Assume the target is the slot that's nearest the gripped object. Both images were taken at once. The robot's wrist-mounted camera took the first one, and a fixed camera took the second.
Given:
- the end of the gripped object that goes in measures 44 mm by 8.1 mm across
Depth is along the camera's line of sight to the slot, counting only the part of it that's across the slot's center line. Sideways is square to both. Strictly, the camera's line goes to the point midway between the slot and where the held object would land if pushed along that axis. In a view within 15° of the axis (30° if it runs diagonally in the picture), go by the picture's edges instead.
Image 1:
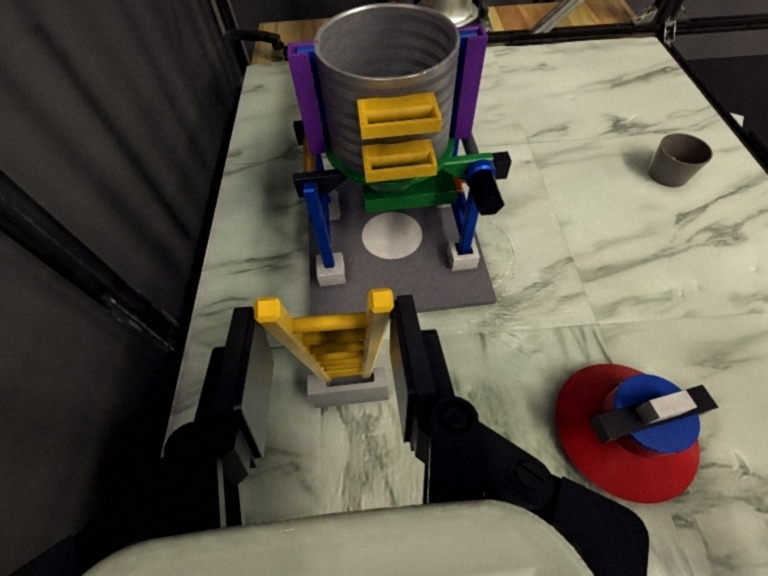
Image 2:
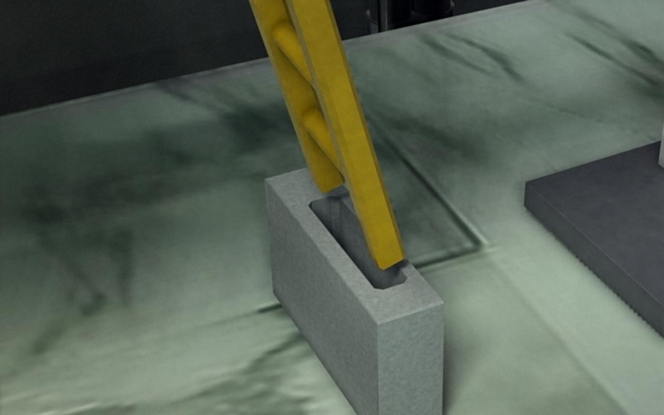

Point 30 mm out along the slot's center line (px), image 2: [353, 147]
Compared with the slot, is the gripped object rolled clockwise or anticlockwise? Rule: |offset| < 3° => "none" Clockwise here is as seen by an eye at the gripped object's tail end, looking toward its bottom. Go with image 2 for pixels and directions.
none
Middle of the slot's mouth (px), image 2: [355, 240]
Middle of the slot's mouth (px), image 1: [349, 379]
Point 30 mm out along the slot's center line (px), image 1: [346, 368]
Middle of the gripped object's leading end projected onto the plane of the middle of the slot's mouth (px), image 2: [359, 232]
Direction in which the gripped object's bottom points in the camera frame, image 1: [-0.06, 0.30, 0.95]
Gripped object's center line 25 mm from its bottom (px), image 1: [345, 373]
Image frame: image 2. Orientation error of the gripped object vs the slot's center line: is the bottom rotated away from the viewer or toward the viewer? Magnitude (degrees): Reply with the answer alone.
10° away
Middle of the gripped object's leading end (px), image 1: [346, 375]
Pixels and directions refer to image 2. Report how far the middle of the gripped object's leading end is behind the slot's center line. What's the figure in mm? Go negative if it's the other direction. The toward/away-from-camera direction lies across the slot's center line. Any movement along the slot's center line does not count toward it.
+3
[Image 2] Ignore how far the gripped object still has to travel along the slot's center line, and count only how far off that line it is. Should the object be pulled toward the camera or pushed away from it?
pulled
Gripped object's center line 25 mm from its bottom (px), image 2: [337, 154]
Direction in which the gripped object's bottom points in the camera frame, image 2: [0.24, 0.69, 0.69]
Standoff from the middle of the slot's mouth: 4 mm
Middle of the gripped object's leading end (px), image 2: [358, 219]
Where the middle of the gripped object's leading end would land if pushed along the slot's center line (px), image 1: [347, 377]
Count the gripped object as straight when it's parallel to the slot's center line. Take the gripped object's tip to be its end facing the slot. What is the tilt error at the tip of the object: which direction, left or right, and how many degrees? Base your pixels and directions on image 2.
Right, 12°
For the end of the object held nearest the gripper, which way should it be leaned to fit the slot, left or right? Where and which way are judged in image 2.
right
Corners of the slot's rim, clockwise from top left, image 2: [305, 202], [336, 194], [410, 281], [376, 291]
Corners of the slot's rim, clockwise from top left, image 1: [325, 377], [373, 371], [374, 381], [325, 387]
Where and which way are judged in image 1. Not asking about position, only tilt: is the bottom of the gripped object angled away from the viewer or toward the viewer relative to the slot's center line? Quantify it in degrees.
16° away
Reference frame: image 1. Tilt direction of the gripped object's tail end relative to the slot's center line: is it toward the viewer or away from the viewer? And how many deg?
16° toward
